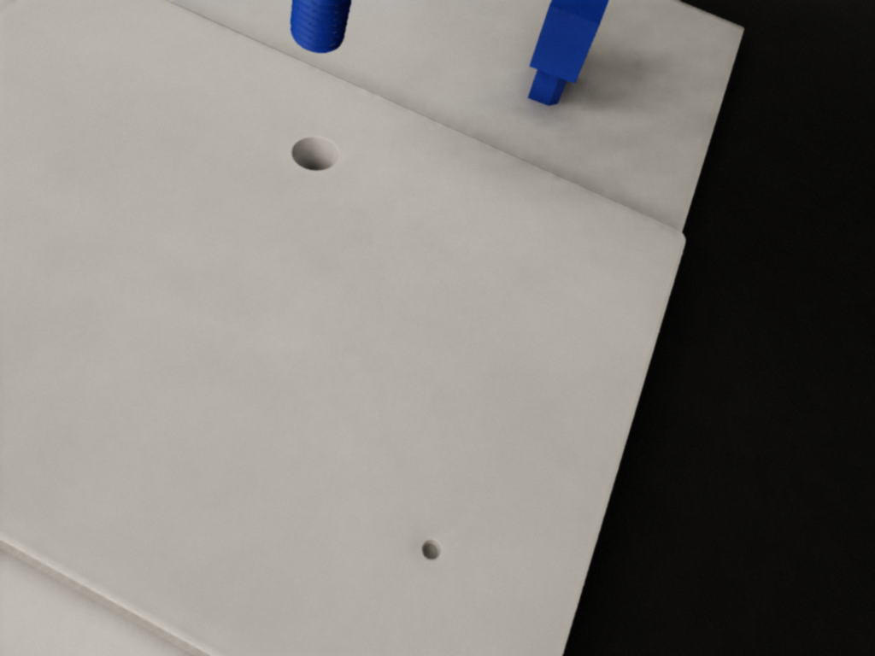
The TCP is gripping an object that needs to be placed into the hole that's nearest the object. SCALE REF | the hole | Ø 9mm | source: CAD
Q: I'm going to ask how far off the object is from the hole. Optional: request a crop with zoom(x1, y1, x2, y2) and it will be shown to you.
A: zoom(120, 0, 500, 380)
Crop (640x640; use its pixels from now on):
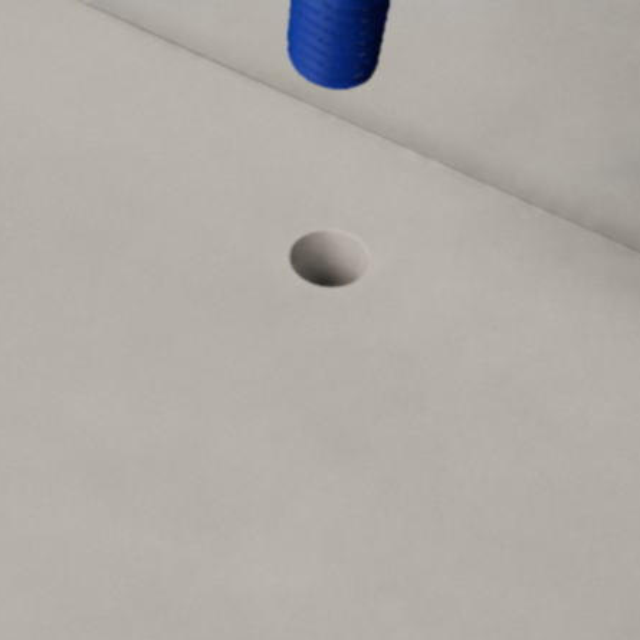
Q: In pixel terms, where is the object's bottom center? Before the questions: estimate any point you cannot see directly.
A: (332, 53)
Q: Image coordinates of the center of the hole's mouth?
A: (329, 257)
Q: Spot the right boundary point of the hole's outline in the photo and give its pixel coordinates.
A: (368, 258)
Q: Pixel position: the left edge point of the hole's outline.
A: (290, 255)
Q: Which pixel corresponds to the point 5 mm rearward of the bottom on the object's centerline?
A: (339, 9)
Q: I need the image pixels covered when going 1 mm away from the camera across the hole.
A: 6.2
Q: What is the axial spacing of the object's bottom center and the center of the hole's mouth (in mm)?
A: 30.7
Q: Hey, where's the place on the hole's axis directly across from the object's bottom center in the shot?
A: (324, 12)
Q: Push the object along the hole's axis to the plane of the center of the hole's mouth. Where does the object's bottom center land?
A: (336, 294)
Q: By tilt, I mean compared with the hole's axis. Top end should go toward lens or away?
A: away
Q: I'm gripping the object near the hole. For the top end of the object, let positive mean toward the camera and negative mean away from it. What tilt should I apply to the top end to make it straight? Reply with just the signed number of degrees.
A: -12.0
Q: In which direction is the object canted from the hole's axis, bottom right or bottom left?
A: left
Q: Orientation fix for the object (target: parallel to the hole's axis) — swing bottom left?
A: no
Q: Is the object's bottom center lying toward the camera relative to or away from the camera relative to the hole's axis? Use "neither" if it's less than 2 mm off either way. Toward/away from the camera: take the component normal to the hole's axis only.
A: toward
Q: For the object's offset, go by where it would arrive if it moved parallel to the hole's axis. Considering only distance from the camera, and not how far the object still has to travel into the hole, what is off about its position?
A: It is too close to the camera
